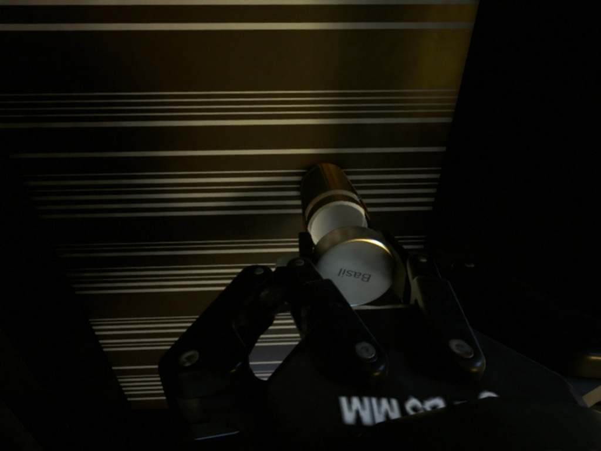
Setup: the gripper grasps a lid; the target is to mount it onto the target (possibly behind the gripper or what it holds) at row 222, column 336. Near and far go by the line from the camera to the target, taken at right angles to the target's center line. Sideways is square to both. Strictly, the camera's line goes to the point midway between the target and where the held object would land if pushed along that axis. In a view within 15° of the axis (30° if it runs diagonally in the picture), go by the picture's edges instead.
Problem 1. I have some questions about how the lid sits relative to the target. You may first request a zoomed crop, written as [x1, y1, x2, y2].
[270, 150, 430, 310]
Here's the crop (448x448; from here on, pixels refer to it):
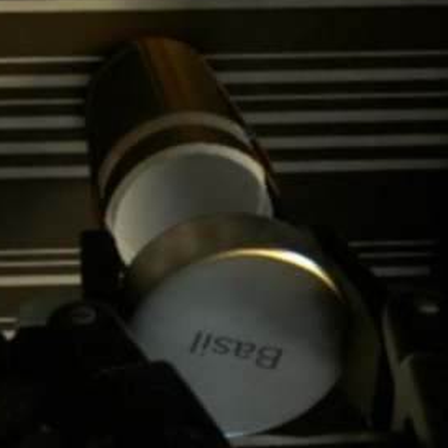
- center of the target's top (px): (185, 203)
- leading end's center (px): (222, 307)
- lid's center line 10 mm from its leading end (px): (232, 338)
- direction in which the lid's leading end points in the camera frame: [-0.03, -0.46, 0.89]
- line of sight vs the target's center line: 27 deg
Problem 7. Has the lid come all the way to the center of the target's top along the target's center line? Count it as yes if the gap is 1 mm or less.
no
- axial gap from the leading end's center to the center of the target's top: 33.4 mm
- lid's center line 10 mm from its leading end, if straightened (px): (232, 337)
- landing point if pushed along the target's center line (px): (194, 230)
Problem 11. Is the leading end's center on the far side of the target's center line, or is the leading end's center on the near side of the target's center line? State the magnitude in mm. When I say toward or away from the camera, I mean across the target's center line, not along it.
7.8 mm to the far side
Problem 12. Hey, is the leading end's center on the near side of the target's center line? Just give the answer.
no
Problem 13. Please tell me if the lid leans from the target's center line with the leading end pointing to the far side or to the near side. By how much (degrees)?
1 deg to the near side
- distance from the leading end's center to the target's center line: 7.8 mm
